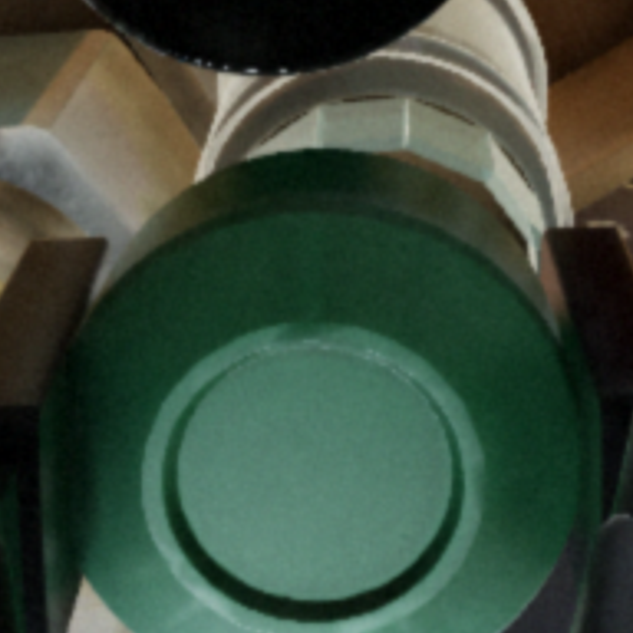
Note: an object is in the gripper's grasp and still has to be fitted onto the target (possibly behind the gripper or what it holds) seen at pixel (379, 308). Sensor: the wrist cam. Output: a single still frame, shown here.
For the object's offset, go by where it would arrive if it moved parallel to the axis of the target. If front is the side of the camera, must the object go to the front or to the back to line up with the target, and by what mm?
To the back, 2.8 mm.

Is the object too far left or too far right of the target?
left
